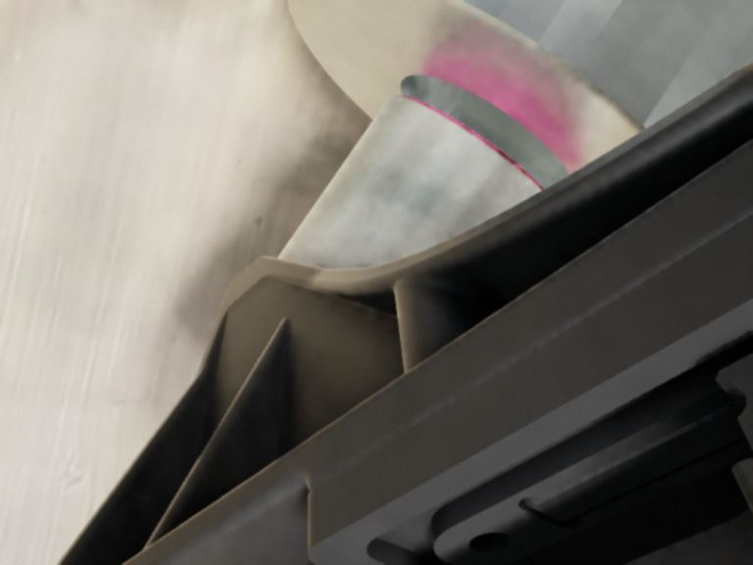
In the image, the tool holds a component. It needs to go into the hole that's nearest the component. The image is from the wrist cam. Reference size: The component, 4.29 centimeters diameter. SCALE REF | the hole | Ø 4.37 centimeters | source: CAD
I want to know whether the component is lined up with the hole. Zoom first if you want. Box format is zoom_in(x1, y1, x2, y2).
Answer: zoom_in(320, 0, 700, 380)
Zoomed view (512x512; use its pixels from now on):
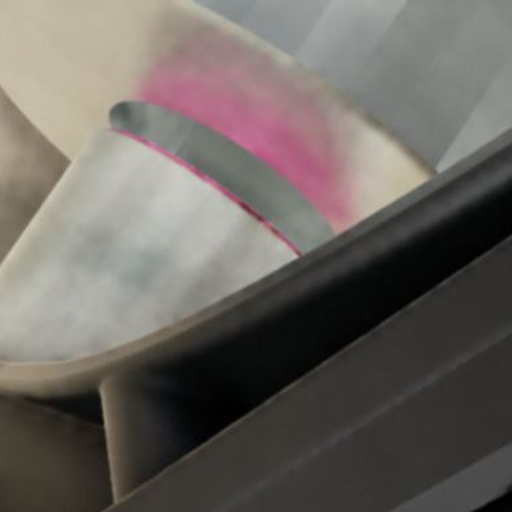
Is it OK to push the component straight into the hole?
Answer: No. Swing the component's tail end 6 degrees to the near side, pivoting on its leading end. Move the component 3.7 mm to the far side. Then push it straight in.
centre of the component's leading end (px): (208,206)
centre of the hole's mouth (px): (221,188)
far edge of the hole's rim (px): (201,218)
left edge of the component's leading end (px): (97,128)
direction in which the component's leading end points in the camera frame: [0.58, -0.81, -0.06]
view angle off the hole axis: 73 degrees
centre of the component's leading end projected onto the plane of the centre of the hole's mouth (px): (224,182)
